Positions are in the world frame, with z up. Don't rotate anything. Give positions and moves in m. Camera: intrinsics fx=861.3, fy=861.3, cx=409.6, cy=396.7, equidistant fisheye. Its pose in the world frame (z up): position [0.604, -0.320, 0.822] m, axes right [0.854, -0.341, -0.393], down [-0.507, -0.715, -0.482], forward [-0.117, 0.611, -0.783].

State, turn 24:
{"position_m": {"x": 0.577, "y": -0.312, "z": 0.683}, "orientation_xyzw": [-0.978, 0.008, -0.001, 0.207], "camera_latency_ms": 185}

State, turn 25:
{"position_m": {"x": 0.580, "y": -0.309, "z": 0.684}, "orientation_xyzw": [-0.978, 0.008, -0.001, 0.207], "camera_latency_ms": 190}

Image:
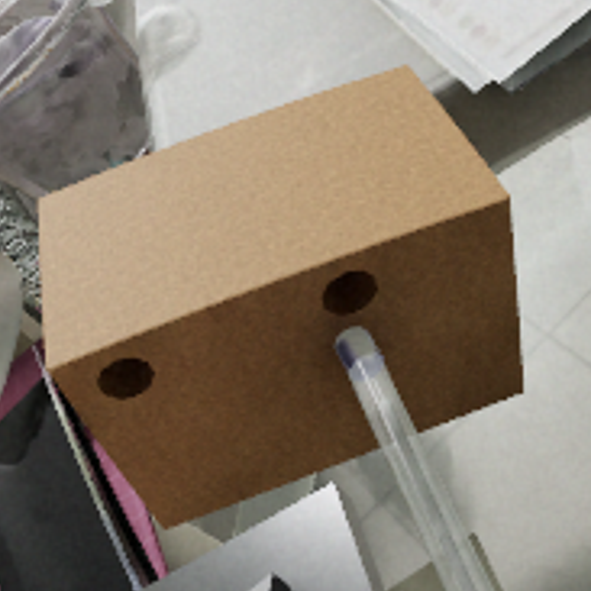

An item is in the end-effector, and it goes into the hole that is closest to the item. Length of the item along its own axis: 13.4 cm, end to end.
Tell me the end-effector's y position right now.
-0.309 m
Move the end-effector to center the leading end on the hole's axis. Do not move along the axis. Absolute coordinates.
{"x": 0.585, "y": -0.309, "z": 0.693}
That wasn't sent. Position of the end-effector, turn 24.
{"x": 0.577, "y": -0.312, "z": 0.683}
